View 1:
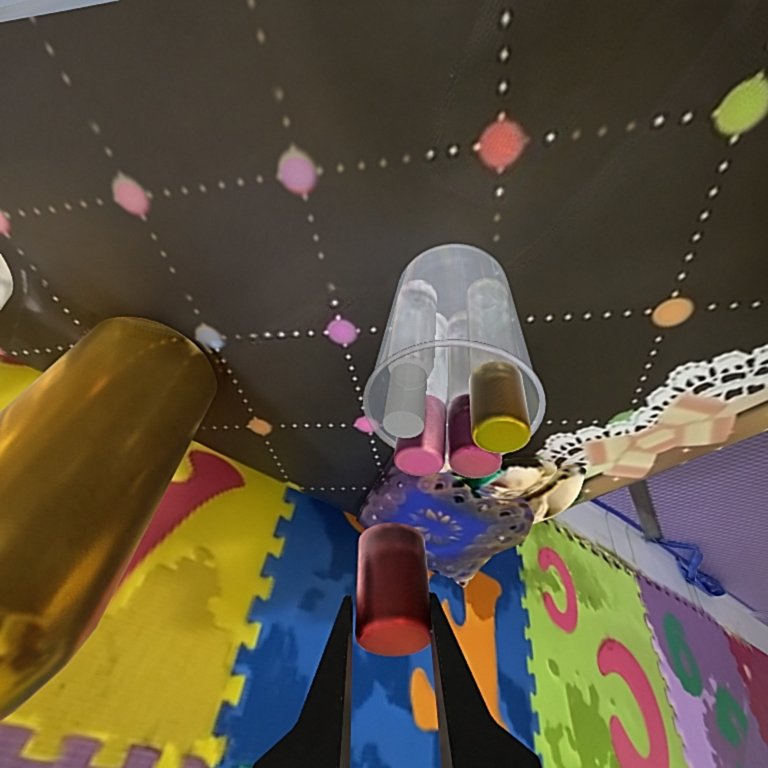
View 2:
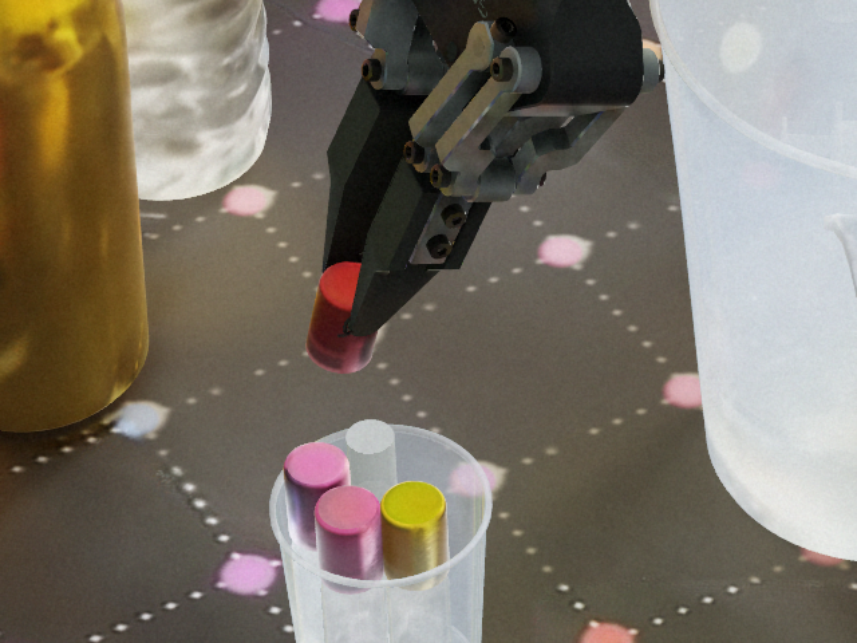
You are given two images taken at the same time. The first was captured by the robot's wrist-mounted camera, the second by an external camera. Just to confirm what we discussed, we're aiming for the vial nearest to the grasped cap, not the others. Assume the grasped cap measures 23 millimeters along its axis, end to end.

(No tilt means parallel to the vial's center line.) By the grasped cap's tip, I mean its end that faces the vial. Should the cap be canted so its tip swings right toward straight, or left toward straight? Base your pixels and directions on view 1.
Right

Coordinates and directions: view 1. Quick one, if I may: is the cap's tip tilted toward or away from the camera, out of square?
Away

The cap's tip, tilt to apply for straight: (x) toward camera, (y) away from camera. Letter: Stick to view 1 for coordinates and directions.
x

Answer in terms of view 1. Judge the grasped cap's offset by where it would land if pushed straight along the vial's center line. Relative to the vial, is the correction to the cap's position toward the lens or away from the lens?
Toward the lens

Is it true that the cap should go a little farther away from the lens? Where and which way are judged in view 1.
No

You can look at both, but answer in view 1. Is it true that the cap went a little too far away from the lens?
Yes
